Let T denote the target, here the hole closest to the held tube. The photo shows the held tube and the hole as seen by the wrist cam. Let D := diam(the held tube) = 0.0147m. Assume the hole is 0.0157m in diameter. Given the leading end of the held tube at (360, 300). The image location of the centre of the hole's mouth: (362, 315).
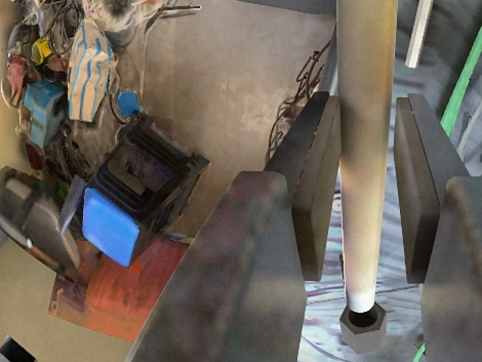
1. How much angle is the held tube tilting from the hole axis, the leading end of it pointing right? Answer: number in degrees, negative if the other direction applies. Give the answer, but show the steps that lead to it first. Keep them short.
Leading end at (360, 300)
50 mm back along its center line: (361, 240)
If it were straight, that would be at (353, 230)
The difference has a component of 7.1 px right
At about 2.49 px/mm, that's 7.1 / 2.49 = 2.9 mm
Its back end leans asin(2.9 / 50) = 3° that way, so its leading end points left
Final answer: -3
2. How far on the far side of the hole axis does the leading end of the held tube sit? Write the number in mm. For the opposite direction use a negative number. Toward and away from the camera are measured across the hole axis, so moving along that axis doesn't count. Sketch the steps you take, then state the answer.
Leading end at (360, 300), hole at (362, 315)
Gap along the axis ≈ 11.4 mm
Pushed straight in, it lands at (361, 312)
Its miss has a component of 3.4 px away from the camera
Scale that way ≈ 1.51 px/mm
Offset = 3.4 / 1.51 = 2.3 mm
Final answer: 2.3
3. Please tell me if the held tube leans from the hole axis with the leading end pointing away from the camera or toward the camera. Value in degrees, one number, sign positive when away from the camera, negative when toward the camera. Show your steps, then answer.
Leading end at (360, 300)
50 mm back along its center line: (361, 240)
If it were straight, that would be at (353, 230)
The difference has a component of 9.2 px toward the camera
At about 1.7 px/mm, that's 9.2 / 1.7 = 5.4 mm
Its back end leans asin(5.4 / 50) = 6° that way, so its leading end points away from the camera
Final answer: 6
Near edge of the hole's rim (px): (364, 327)
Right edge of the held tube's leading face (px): (374, 299)
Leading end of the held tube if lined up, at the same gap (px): (361, 304)
